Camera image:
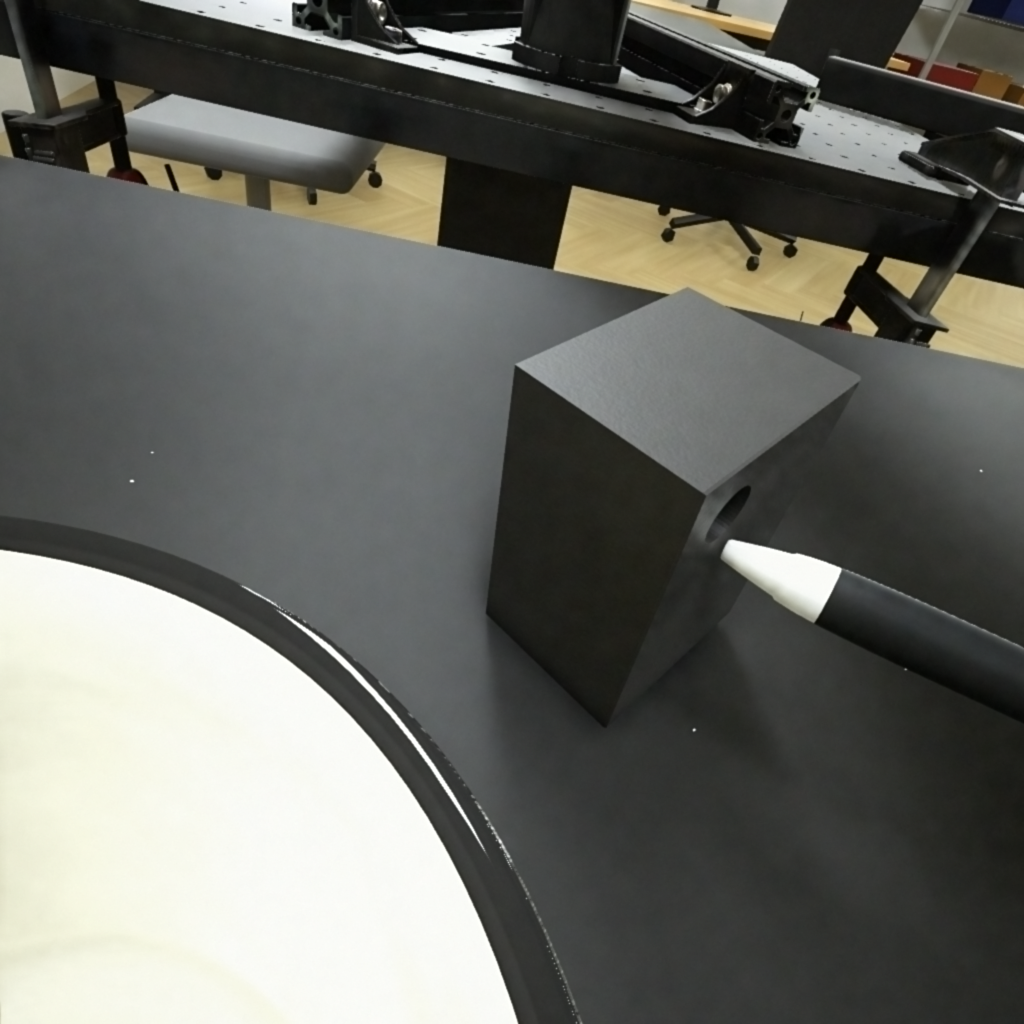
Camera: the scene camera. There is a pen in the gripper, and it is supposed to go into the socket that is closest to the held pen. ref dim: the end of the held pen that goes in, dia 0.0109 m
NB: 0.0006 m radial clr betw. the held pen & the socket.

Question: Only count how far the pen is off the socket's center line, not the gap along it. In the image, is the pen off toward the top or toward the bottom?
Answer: Bottom
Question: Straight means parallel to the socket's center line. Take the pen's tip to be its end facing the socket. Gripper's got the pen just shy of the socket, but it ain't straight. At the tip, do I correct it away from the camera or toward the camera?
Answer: Away
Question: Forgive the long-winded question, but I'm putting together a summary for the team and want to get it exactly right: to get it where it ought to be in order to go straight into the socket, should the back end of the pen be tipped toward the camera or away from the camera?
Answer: Toward
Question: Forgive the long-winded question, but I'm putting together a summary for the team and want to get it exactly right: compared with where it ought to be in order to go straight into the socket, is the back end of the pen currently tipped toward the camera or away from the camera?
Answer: Away
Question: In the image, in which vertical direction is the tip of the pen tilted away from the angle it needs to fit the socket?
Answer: Down
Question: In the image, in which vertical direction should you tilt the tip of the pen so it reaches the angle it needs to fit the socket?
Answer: Up
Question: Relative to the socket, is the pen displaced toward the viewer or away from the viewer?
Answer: Away from the viewer
